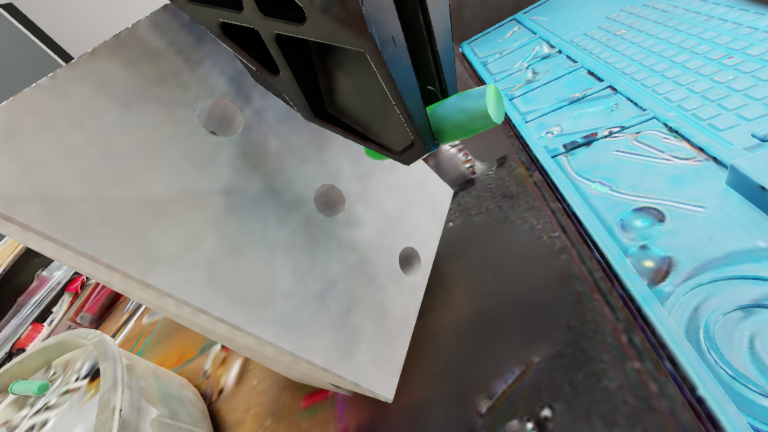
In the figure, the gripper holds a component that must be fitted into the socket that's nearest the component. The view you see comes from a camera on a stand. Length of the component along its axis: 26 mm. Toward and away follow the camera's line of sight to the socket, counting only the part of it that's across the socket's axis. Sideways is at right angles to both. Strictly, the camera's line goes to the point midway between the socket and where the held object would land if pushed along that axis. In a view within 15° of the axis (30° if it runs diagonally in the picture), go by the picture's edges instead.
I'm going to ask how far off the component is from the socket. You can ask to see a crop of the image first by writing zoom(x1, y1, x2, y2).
zoom(240, 30, 530, 320)
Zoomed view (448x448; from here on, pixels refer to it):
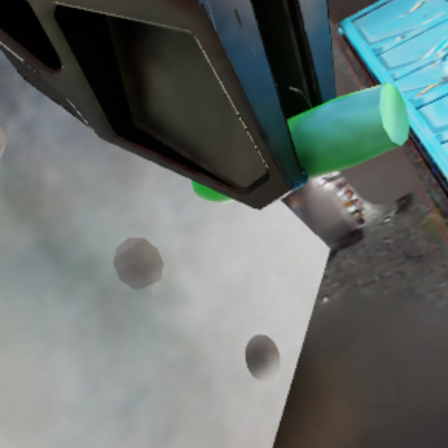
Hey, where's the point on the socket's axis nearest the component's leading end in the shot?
[223, 215]
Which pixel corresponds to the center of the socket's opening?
[139, 263]
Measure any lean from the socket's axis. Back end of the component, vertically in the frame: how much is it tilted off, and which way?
10°, down
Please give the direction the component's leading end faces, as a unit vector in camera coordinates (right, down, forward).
[-0.69, 0.08, 0.72]
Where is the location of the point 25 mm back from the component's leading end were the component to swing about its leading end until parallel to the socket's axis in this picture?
[363, 75]
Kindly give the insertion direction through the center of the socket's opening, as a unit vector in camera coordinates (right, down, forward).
[-0.62, 0.24, 0.75]
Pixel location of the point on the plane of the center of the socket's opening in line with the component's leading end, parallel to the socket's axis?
[124, 238]
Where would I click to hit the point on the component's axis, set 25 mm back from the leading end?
[379, 120]
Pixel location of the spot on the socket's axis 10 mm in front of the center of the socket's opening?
[171, 245]
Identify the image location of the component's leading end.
[205, 183]
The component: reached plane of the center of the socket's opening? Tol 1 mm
No
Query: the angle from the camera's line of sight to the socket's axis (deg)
34°
